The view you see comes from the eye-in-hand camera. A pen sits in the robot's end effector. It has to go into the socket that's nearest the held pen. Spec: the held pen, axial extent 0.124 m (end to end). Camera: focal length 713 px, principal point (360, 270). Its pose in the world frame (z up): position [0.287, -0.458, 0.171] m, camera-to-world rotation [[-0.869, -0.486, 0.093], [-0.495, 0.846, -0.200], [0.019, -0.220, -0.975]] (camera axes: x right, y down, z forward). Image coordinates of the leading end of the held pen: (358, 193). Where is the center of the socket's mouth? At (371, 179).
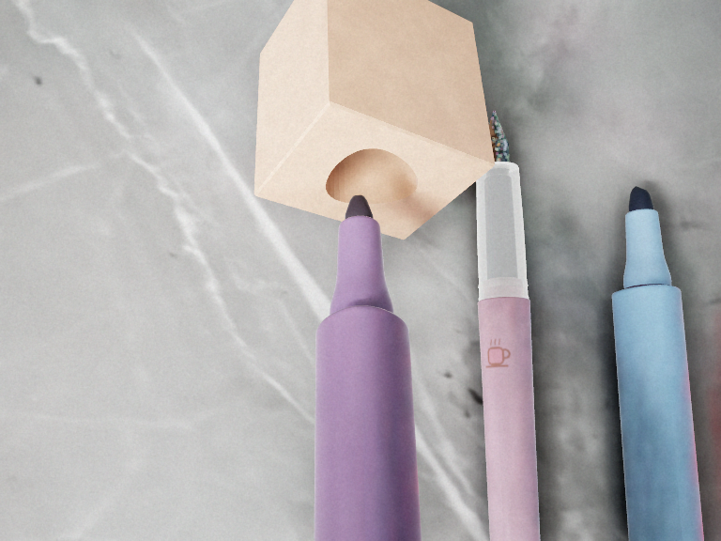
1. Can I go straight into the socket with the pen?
Not yet. Move the pen 2.5 mm to the right and 3.8 mm away from the viewer. Then guide it straight in.
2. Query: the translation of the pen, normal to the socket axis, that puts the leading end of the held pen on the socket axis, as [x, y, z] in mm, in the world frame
[-2.8, -0.5, -3.5]
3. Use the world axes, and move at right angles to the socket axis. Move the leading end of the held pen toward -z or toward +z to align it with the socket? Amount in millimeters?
-z, 3.5 mm
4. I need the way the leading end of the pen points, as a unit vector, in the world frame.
[0.49, -0.83, -0.27]
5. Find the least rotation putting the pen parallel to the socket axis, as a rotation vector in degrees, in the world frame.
[0, 0, 1]
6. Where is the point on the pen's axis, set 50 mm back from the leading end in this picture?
(366, 473)
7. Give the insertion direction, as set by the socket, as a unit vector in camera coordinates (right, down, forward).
[-0.04, -0.88, 0.48]
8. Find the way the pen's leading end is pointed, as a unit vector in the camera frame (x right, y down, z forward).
[-0.02, -0.88, 0.48]
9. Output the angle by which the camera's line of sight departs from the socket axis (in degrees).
54°
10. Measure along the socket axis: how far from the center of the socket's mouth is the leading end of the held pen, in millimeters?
5.7 mm
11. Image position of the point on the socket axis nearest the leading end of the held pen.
(372, 204)
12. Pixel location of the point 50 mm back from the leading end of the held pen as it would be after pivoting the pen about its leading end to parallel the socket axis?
(370, 472)
